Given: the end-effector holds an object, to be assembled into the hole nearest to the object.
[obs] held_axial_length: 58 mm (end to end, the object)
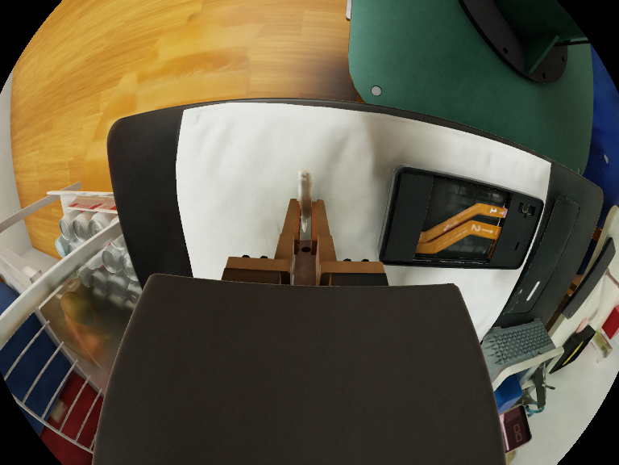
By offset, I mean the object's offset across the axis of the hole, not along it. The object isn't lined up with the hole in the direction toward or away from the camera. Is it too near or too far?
Too far

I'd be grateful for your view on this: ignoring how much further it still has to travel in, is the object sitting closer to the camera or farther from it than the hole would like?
farther

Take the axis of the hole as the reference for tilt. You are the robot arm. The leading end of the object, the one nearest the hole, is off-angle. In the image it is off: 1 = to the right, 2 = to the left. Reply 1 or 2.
2

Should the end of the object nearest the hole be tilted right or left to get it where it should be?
right

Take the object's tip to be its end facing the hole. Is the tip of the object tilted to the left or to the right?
The tip is tilted to the left.

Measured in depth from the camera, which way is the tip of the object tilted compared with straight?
Away from the camera

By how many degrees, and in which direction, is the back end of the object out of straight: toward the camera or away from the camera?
7°, toward the camera

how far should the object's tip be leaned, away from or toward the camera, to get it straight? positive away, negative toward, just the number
-7°
